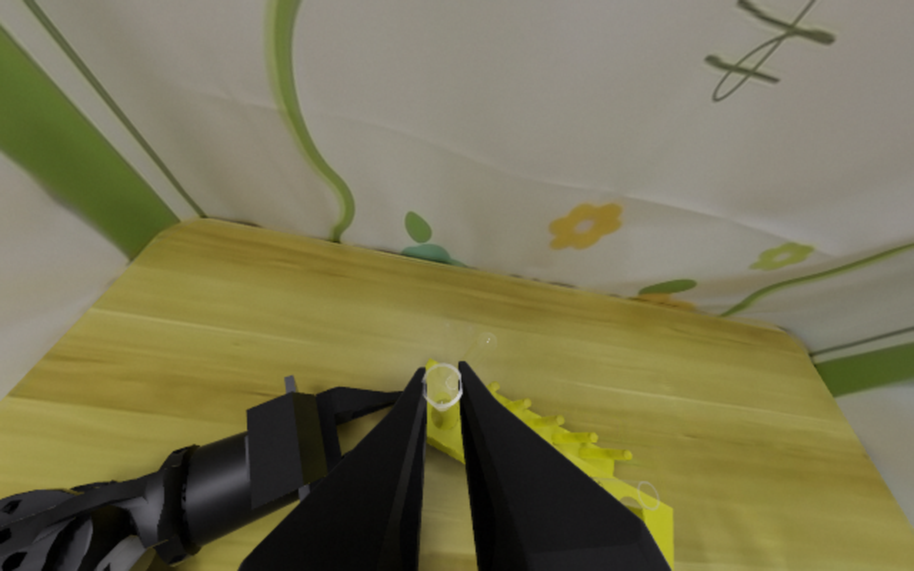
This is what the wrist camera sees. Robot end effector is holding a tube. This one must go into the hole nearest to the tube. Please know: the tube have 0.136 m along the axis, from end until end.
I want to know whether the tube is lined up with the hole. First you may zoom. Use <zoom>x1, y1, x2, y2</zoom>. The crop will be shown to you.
<zoom>340, 330, 490, 480</zoom>
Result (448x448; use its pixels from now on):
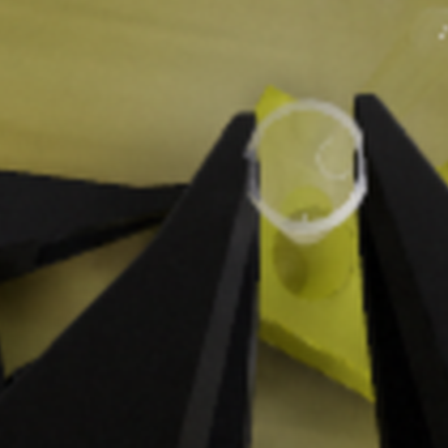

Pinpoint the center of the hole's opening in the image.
(314, 251)

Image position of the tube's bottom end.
(306, 215)

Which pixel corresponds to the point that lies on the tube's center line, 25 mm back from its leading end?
(306, 210)

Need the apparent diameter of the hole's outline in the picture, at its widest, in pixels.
94

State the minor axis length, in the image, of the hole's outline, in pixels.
84

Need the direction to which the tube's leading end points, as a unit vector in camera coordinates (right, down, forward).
[-0.05, 0.44, 0.90]

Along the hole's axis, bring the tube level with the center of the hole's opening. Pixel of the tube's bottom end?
(304, 217)

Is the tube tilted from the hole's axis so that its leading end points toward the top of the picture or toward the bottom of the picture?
up

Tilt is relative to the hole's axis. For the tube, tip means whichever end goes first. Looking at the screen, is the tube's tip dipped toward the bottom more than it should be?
No

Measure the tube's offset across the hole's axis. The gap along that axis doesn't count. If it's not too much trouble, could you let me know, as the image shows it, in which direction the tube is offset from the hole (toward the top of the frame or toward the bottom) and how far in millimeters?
Toward the top of the frame, 8.5 mm

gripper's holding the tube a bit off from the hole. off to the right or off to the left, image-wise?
to the left

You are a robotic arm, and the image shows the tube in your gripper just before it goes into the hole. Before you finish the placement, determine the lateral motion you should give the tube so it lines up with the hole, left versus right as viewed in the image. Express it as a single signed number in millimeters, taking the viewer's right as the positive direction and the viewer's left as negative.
+3.0 mm
